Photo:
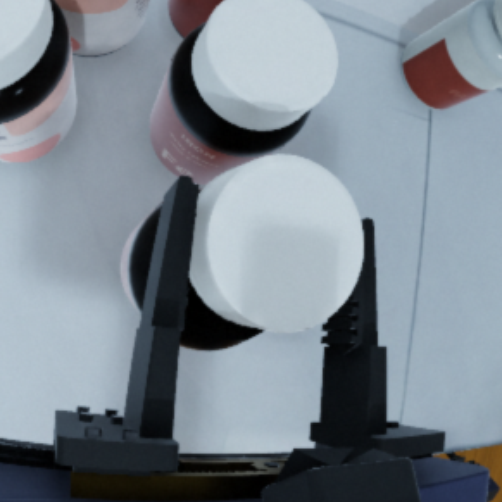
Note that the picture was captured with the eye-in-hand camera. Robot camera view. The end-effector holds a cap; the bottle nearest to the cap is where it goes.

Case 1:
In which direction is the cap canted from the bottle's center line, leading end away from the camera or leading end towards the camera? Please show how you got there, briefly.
If it were straight, the cap would be seen about 19° from end-on
It's seen about 24° from end-on
Its rear end leans 24 - 19 = 5° away from the camera, so its leading end points towards the camera
Final answer: Towards

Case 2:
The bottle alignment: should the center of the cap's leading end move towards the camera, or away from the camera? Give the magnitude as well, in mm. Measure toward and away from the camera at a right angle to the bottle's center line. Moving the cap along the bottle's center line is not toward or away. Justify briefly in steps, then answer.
Leading end at [262, 245], bottle at [233, 271]
Gap along the axis ≈ 3.7 mm
Pushed straight on, it lands at [258, 245]
Its miss has a component of 25.4 px away from the camera
Scale that way ≈ 3.21 px/mm
Offset = 25.4 / 3.21 = 7.9 mm
Final answer: Towards, 7.9 mm
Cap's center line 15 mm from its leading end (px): [285, 243]
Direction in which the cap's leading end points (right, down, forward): [-0.44, 0.06, 0.90]
